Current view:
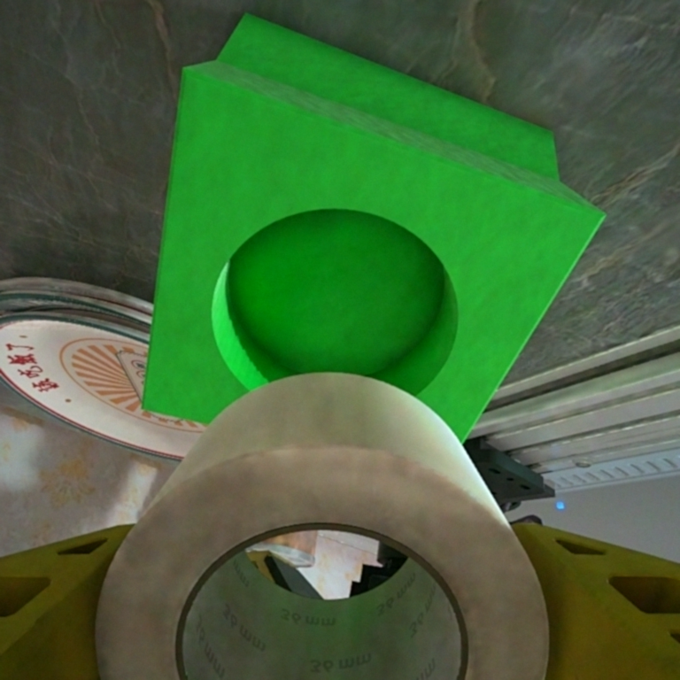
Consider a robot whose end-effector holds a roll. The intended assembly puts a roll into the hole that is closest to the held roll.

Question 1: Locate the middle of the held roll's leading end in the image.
(328, 517)
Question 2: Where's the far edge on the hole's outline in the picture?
(331, 421)
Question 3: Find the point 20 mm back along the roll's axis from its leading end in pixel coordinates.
(325, 579)
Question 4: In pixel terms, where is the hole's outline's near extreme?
(339, 208)
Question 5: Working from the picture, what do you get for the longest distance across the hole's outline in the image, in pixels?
246
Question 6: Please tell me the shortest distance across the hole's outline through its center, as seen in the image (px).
211
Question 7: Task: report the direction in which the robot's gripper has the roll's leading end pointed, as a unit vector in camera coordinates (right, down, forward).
[0.00, -0.19, 0.98]
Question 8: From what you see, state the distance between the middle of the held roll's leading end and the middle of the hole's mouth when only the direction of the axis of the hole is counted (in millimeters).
45.1
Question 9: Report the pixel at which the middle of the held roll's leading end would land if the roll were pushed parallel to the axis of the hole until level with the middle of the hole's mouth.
(332, 389)
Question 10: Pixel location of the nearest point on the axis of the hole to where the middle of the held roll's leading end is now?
(330, 448)
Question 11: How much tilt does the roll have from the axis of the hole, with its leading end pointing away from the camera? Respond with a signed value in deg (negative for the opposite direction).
21
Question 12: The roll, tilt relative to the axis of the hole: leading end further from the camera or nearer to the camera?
Further
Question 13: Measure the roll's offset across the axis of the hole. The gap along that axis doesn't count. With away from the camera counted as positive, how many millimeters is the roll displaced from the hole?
21.0 mm
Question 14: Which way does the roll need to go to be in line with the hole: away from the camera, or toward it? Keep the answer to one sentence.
It needs to go toward the camera.
